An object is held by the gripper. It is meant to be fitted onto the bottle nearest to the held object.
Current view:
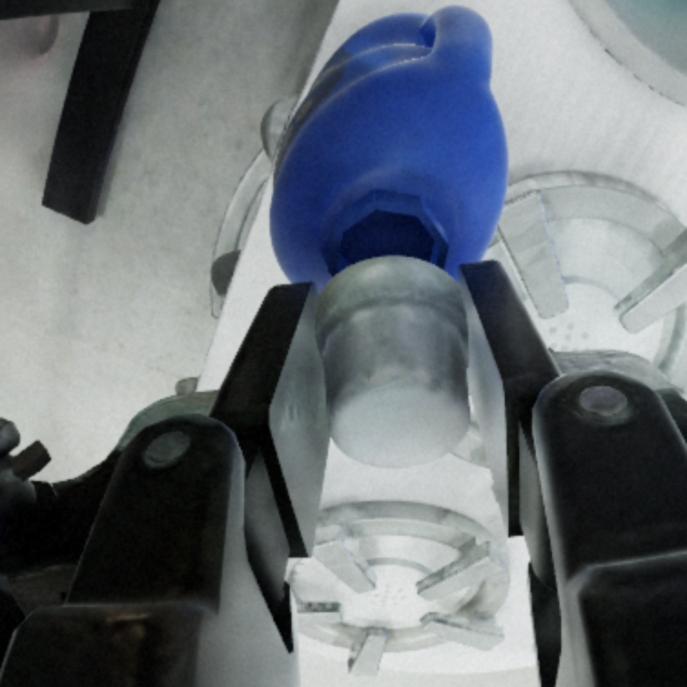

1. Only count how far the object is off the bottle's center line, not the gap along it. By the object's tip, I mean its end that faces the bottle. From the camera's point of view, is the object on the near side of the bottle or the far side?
The far side.
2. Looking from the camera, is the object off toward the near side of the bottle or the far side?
Far side
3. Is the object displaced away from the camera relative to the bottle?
Yes
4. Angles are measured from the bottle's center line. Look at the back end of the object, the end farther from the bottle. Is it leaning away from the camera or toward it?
Away
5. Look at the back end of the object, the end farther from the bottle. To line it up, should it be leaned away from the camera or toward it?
Toward it
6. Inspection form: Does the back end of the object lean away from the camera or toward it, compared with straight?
The back end leans 10° away from the camera.
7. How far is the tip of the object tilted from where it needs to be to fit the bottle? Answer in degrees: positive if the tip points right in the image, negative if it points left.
-2°
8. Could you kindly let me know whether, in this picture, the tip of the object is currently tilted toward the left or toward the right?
The tip is tilted toward the left.
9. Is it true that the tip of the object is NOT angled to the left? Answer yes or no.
no
